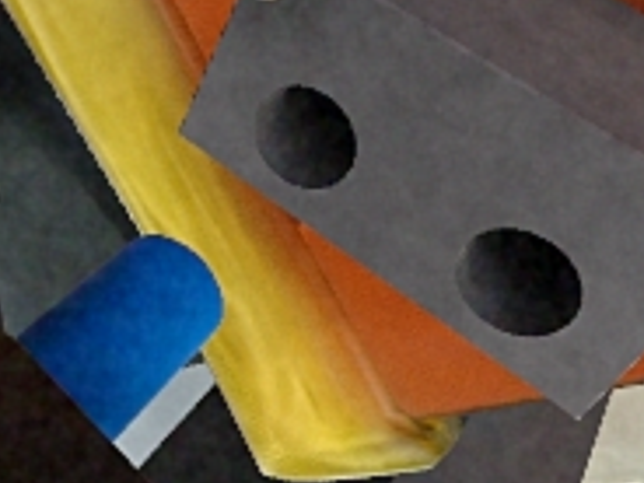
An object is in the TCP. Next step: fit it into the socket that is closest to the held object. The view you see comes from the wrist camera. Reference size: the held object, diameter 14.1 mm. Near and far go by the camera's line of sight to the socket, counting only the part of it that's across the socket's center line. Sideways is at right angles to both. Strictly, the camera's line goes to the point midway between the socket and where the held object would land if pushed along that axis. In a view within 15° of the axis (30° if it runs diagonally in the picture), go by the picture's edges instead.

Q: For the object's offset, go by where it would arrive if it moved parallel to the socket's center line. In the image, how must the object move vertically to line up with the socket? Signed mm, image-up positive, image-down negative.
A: +3.3 mm
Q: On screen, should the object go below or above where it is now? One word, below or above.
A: above
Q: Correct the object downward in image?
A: No
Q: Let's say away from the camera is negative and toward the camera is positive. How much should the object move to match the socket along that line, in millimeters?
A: +8.0 mm
